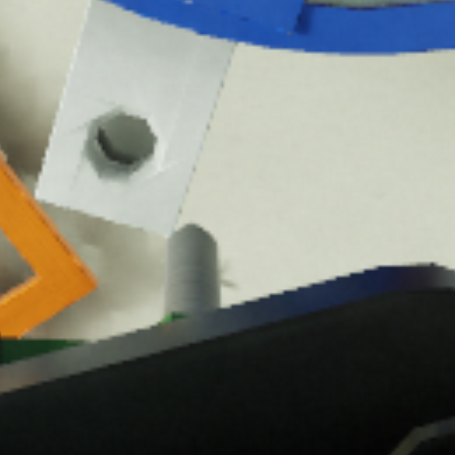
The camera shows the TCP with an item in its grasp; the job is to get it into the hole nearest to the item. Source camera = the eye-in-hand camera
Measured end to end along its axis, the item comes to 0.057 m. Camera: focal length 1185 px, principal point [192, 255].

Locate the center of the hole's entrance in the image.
[126, 146]

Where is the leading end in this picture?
[191, 230]

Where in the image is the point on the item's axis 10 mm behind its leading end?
[191, 273]

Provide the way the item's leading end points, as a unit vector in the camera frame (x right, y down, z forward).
[0.00, -0.48, 0.88]

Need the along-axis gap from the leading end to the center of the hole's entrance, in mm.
13.0

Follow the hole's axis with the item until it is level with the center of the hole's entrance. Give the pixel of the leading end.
[191, 189]

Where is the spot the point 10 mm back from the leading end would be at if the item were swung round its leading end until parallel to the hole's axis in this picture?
[191, 266]

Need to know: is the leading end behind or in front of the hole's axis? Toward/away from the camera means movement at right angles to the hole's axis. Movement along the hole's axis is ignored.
Behind

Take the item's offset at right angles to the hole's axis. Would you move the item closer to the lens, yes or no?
Yes

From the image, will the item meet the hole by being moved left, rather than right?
Yes

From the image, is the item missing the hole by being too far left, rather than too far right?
No

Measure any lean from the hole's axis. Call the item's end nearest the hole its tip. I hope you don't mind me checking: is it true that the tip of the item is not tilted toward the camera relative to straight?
No

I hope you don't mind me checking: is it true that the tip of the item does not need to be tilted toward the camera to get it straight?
Yes

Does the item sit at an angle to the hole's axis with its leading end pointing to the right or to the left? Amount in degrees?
0°
